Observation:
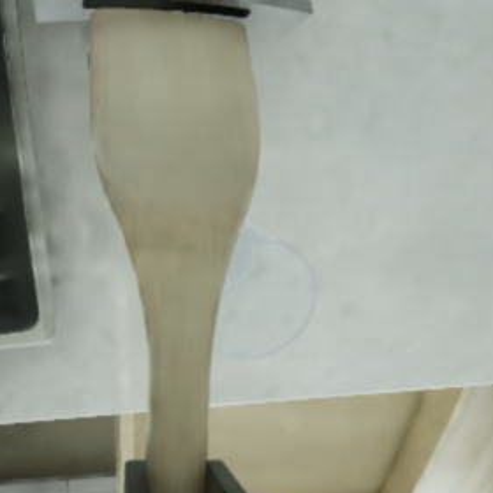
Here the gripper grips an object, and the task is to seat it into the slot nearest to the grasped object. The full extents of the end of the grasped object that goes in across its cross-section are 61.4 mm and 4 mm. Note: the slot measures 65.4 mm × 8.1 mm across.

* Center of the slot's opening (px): [168, 5]
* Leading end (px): [169, 11]
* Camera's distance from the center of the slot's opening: 20.9 cm
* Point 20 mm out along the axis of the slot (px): [172, 47]
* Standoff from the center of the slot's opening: 3 mm
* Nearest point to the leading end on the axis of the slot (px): [168, 12]
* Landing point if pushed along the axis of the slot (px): [168, 5]
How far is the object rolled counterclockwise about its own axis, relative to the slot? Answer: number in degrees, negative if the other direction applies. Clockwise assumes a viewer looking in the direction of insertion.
1
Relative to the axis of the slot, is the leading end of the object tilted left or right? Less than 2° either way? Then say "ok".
ok
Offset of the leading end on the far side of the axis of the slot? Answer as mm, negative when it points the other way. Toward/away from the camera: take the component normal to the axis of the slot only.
0
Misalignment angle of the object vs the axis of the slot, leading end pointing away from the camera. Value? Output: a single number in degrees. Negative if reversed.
7
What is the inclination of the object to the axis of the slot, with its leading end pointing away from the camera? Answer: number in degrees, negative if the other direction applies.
7
